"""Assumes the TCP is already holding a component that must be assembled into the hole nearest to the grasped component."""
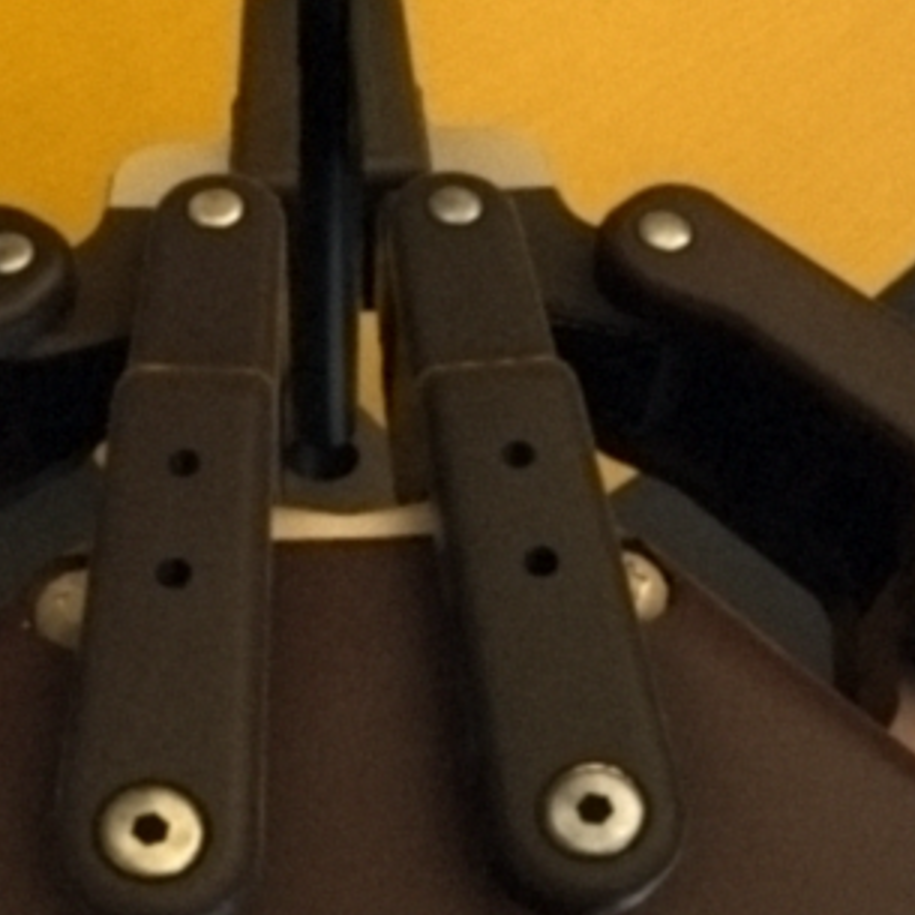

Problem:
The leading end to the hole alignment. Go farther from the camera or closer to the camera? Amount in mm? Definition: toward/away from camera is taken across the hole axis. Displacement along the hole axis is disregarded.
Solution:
Closer, 3.2 mm
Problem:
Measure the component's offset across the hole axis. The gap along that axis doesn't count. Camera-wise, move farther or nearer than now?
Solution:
Nearer
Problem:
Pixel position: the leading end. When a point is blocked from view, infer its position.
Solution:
(324, 435)
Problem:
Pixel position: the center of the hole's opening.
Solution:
(322, 457)
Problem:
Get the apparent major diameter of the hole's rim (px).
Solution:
76 px
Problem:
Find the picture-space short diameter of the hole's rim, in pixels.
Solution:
48 px
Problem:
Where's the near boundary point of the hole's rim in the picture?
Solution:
(322, 482)
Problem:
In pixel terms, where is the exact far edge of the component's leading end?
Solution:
(324, 416)
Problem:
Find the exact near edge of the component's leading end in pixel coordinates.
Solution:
(324, 456)
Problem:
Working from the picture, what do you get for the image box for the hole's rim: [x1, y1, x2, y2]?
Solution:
[283, 433, 360, 482]
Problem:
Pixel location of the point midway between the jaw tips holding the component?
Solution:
(320, 39)
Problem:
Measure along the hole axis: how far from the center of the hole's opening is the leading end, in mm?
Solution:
1.4 mm
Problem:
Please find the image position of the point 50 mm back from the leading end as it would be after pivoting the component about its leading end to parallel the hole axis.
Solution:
(323, 130)
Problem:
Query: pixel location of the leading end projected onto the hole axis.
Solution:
(321, 450)
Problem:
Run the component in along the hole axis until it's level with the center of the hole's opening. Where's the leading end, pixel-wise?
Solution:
(324, 443)
